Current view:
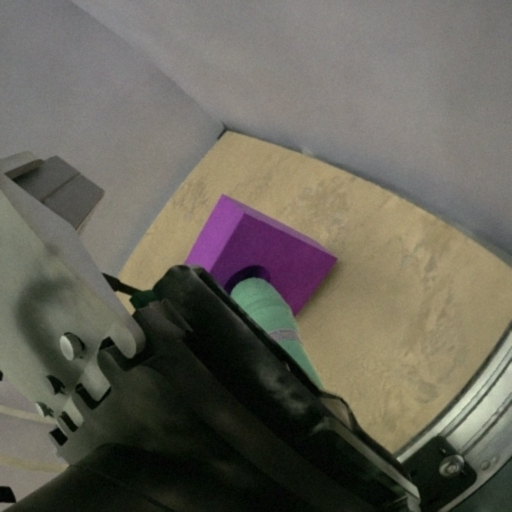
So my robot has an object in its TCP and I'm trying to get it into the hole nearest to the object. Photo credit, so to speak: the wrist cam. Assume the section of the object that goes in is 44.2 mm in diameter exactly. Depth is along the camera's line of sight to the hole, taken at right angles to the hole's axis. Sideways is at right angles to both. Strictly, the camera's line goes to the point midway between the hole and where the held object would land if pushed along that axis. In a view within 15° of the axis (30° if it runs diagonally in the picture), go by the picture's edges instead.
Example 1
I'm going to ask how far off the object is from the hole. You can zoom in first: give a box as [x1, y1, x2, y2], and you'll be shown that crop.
[210, 250, 320, 360]
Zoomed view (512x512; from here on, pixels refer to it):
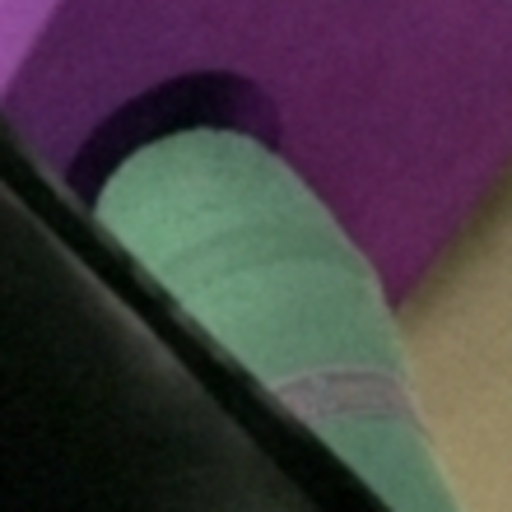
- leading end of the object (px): (185, 198)
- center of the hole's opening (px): (173, 175)
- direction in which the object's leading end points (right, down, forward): [-0.29, -0.51, 0.81]
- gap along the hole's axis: 6.2 mm
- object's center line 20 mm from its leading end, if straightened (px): (239, 270)
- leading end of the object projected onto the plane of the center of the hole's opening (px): (169, 178)

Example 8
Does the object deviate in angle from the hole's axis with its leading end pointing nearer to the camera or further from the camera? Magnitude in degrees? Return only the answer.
10° further

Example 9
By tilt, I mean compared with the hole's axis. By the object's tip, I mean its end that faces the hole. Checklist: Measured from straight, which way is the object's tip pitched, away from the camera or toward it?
The tip is pitched 10° away from the camera.

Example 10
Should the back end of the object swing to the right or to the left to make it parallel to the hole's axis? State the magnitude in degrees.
9° right

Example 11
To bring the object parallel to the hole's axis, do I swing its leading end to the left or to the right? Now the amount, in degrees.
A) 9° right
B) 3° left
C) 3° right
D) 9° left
D
